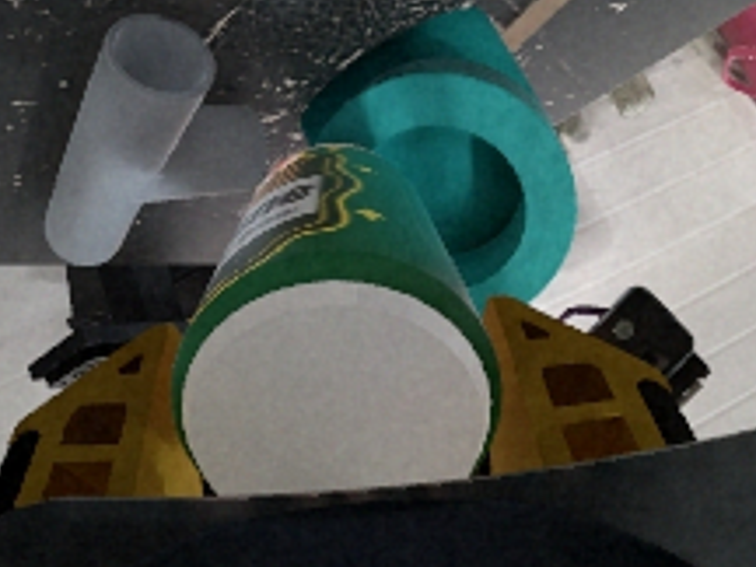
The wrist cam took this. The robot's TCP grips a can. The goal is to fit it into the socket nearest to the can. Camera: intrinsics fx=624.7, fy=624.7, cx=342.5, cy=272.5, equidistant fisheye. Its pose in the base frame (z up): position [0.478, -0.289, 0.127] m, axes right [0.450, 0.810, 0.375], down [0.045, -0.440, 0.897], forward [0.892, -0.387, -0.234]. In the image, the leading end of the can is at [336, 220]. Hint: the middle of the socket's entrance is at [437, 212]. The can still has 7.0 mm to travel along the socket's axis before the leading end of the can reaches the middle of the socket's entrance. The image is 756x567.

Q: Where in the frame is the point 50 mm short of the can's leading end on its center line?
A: [336, 274]

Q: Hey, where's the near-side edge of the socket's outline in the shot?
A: [472, 133]

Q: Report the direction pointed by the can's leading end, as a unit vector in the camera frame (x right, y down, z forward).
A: [-0.01, -0.36, 0.93]

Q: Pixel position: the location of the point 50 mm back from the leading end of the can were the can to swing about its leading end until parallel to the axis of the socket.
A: [293, 291]

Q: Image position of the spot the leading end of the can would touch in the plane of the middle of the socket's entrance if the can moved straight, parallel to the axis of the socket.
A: [340, 213]

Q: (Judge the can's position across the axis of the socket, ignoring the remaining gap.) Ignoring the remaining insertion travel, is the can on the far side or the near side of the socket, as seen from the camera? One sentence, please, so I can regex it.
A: It is on the far side.

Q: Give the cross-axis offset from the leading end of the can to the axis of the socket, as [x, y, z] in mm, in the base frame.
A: [7.6, 28.9, 14.4]

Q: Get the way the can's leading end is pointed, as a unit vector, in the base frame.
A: [0.81, -0.21, -0.54]

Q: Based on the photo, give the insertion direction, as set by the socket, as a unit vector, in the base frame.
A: [0.85, 0.04, -0.52]

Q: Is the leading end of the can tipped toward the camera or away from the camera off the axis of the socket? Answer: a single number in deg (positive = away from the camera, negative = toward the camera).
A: 10

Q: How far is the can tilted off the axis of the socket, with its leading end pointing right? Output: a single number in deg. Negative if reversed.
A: -10

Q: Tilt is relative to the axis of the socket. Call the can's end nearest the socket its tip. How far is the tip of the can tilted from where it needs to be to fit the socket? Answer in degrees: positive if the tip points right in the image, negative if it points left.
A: -10°
